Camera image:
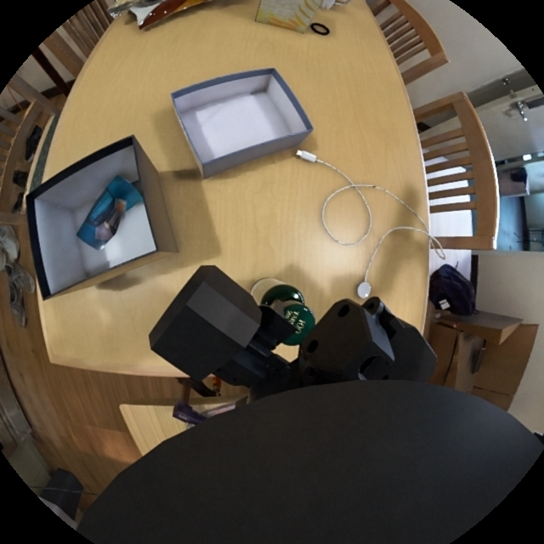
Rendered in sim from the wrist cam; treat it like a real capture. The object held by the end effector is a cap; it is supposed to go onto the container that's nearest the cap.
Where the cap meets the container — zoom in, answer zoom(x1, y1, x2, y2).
zoom(240, 270, 340, 370)
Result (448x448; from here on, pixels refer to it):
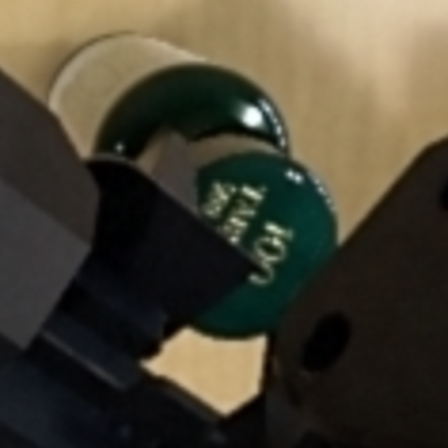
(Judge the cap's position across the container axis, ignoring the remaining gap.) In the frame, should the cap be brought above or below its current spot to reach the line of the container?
Above
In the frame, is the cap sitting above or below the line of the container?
Below
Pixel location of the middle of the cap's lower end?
(221, 225)
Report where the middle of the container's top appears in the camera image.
(229, 194)
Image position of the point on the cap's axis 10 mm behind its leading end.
(237, 239)
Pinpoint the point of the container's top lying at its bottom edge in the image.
(228, 263)
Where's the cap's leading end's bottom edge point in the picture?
(219, 311)
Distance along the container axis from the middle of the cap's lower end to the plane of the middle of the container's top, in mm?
3.3 mm
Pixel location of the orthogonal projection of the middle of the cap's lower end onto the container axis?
(234, 198)
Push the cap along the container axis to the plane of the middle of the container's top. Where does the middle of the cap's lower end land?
(217, 221)
